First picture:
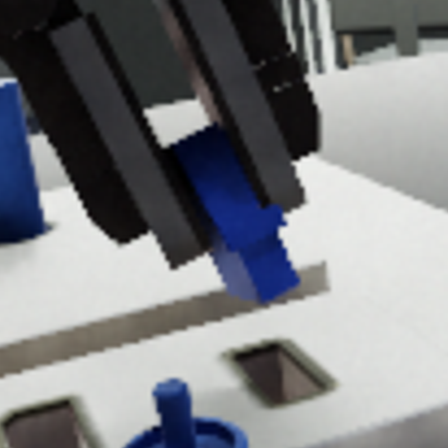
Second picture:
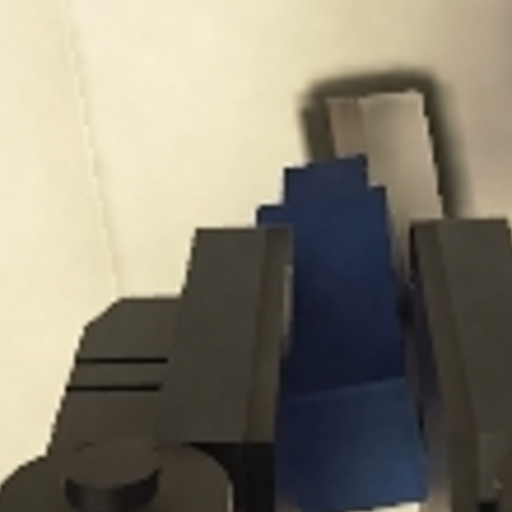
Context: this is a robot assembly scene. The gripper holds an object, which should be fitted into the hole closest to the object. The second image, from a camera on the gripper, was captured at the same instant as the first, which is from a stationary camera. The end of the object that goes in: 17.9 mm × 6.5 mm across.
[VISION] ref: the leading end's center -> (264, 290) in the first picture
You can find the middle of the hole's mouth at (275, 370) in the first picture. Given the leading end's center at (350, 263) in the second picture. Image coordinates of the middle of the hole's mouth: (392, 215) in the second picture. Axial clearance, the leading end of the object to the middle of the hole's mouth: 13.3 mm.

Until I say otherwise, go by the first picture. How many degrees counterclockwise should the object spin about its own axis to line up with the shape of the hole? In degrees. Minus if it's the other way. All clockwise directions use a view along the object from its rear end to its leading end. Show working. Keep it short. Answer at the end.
Across its leading end, its midline runs from (245, 300) to (282, 280)
Matched to the hole, that would run from (245, 299) to (282, 280)
So it's rolled about 2° counterclockwise
Final answer: -2
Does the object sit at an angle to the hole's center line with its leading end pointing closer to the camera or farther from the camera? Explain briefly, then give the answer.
If it were straight, the object would be seen about 69° from end-on
It's seen about 79° from end-on
Its rear end leans 79 - 69 = 10° farther from the camera, so its leading end points closer to the camera
Final answer: Closer
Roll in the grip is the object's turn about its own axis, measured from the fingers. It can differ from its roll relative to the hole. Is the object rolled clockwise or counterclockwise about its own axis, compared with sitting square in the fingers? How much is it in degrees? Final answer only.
11° counterclockwise
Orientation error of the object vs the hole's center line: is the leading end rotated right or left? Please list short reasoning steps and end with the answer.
Leading end at (264, 290)
20 mm back along its center line: (206, 169)
If it were straight, that would be at (245, 161)
The difference has a component of 39.9 px left
At about 6.89 px/mm, that's 39.9 / 6.89 = 5.8 mm
Its rear end leans asin(5.8 / 20) = 17° that way, so its leading end points right
Final answer: Right
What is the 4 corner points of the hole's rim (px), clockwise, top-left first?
(230, 355), (279, 342), (326, 387), (271, 403)
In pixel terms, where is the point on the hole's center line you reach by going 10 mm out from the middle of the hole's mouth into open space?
(267, 311)
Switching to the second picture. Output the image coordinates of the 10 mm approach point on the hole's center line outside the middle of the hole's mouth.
(361, 247)
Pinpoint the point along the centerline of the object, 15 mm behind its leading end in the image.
(352, 363)
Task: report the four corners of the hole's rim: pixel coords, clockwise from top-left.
(322, 103), (424, 92), (461, 326), (361, 334)
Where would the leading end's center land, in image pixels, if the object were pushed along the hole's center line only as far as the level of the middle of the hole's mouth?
(392, 218)
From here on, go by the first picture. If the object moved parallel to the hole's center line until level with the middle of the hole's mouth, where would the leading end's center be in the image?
(275, 369)
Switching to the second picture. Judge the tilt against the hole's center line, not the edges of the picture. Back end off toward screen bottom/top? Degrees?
Toward screen bottom, 11°
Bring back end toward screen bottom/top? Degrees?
Toward screen top, 11°
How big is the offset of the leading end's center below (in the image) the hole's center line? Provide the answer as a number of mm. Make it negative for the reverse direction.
+0.3
